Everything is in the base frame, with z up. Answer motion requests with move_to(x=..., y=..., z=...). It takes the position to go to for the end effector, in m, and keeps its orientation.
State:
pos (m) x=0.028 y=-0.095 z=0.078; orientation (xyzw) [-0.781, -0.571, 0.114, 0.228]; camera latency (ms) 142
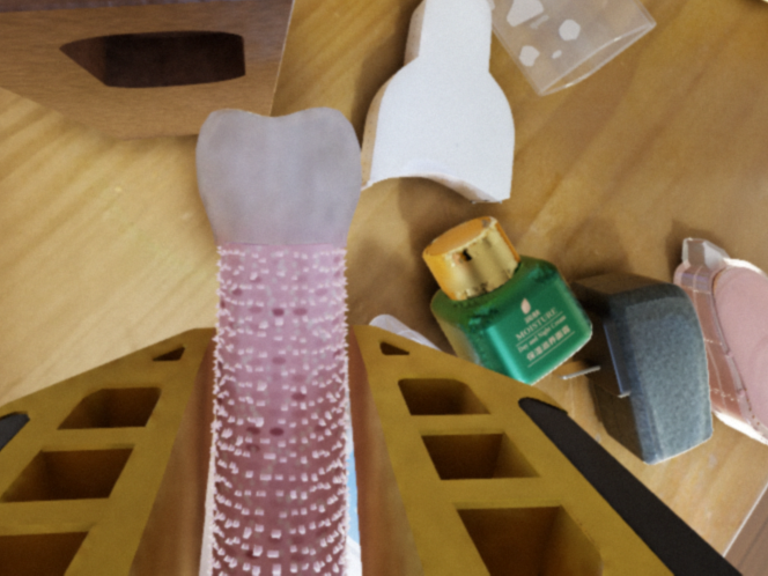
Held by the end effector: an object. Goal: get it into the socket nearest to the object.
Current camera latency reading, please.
142 ms
